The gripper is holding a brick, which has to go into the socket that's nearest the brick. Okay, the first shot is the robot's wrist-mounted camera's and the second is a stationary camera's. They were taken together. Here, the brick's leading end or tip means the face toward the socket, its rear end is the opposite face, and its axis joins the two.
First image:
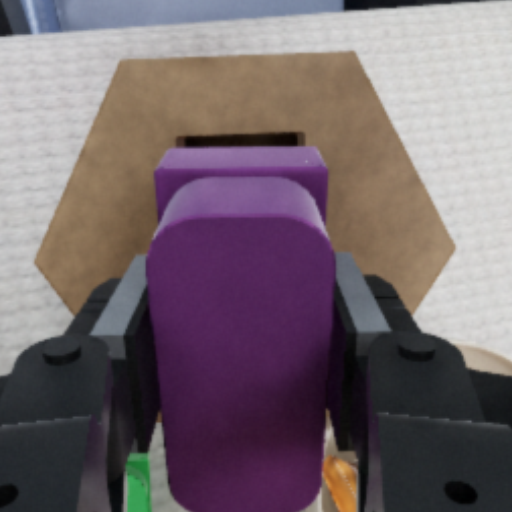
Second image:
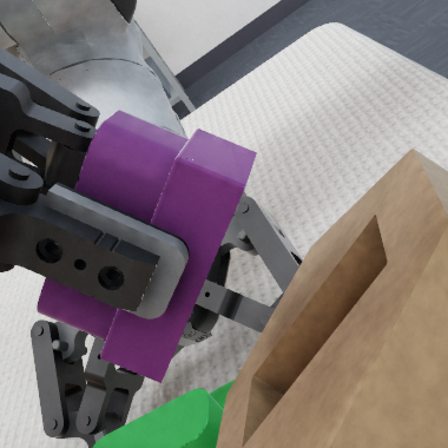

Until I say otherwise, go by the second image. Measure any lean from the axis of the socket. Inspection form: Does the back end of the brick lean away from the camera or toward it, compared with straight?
The back end leans 5° away from the camera.
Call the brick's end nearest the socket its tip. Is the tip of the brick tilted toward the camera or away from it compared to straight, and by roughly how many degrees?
Toward the camera, 5°
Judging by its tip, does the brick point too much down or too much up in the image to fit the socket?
up
